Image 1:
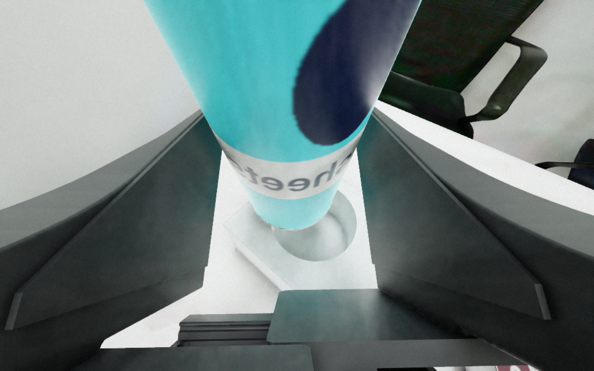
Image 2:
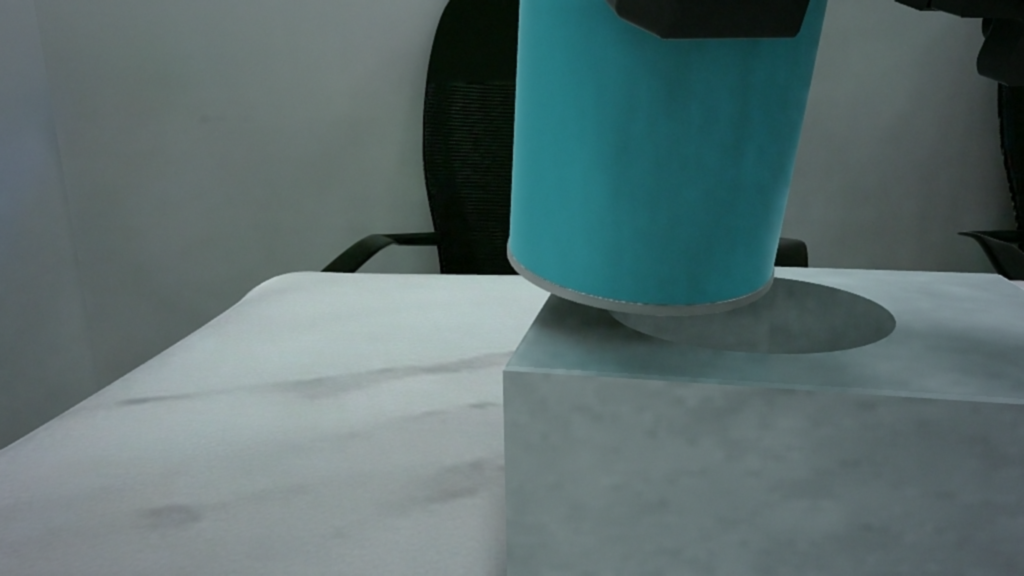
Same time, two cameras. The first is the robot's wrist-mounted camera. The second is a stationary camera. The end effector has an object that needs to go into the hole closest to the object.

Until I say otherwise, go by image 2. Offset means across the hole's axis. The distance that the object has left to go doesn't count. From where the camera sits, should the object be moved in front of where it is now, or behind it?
in front

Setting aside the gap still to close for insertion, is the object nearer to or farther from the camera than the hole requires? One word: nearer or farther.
farther

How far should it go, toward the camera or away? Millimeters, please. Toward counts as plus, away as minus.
+3 mm

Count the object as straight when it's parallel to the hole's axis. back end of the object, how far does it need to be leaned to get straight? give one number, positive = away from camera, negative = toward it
+8°

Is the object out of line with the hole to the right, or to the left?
left

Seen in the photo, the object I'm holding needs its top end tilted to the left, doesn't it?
Yes

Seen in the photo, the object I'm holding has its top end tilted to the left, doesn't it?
No

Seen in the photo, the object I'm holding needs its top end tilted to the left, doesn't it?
Yes
